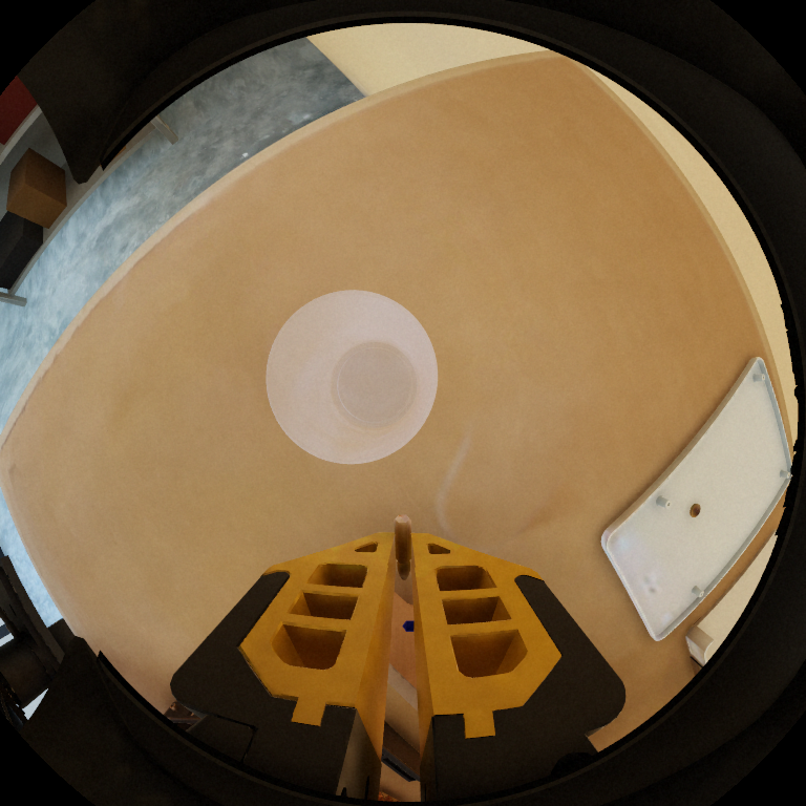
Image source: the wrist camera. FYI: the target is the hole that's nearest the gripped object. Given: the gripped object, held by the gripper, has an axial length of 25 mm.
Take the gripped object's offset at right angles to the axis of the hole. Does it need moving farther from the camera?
Yes.

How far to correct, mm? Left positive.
-2.2 mm
